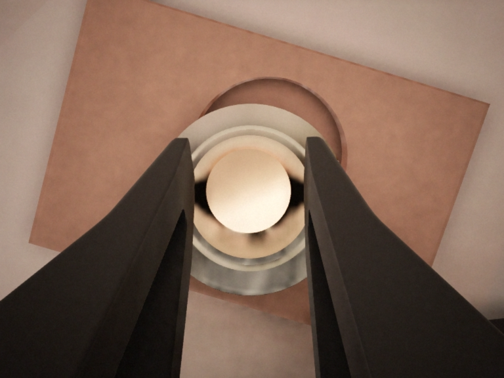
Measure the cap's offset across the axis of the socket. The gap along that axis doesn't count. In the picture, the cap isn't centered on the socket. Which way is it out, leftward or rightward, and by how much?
Leftward, 4 mm
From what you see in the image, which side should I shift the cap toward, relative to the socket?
The right
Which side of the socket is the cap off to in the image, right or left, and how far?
Left, 4 mm
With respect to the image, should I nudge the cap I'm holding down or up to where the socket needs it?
up
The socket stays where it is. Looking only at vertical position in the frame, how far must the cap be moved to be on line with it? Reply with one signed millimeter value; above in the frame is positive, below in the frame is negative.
+7 mm
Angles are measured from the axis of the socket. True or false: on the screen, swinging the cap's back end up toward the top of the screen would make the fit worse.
True
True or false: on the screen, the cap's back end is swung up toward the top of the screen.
True
